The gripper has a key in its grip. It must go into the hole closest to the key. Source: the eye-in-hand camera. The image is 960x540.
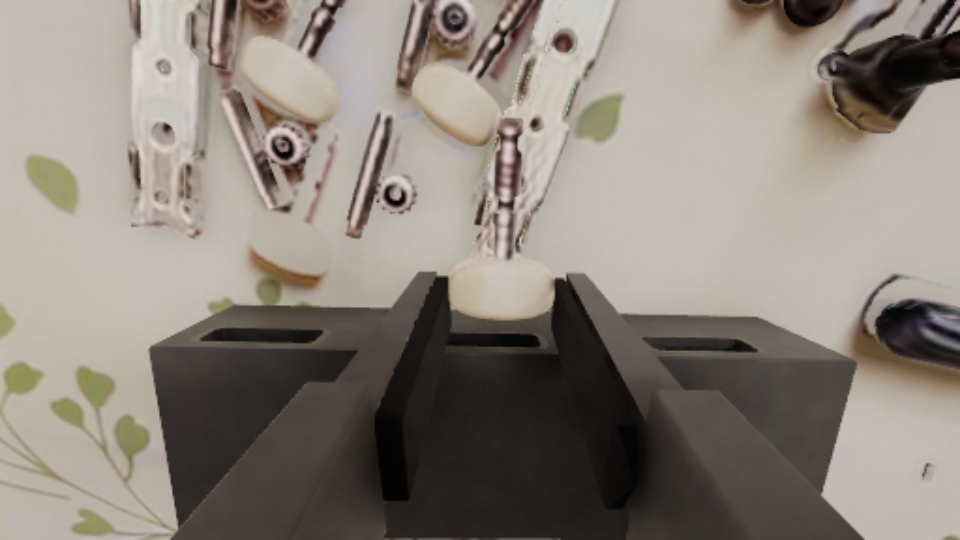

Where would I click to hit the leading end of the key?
[499, 316]

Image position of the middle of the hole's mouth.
[485, 339]

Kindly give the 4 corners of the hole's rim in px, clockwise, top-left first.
[433, 332], [536, 334], [542, 347], [430, 345]

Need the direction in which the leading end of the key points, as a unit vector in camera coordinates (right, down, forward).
[-0.02, 0.95, 0.32]

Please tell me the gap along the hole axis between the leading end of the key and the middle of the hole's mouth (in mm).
6.1 mm

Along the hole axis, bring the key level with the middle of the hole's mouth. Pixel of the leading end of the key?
[498, 341]

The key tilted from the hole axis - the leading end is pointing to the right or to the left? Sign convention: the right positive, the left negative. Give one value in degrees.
0

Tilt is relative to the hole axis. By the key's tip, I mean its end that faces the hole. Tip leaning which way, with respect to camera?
Away from the camera.
